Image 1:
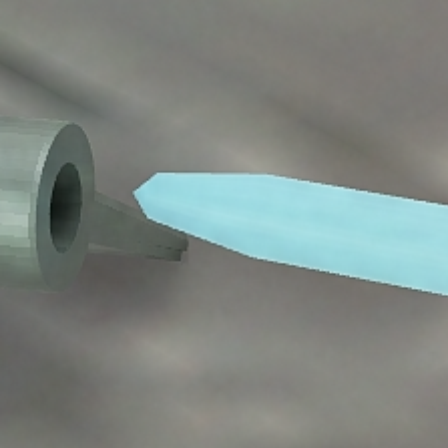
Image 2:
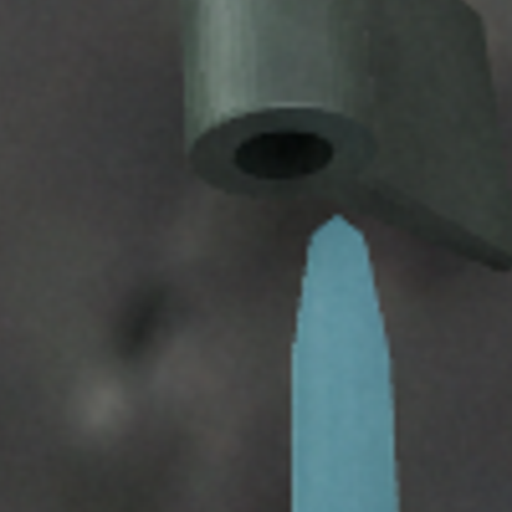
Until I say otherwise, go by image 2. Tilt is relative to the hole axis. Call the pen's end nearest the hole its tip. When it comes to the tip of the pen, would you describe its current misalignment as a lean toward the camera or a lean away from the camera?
Toward
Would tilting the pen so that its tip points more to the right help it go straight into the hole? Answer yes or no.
no
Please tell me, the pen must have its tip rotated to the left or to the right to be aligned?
To the left.
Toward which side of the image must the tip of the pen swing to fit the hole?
Left
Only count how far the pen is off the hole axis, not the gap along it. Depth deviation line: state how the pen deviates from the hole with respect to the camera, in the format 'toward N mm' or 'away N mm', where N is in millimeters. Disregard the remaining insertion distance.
away 2 mm
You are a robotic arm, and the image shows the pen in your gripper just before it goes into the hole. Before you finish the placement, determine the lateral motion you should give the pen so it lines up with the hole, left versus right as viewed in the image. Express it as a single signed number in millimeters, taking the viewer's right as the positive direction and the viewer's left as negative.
-4 mm
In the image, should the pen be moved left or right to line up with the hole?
Left
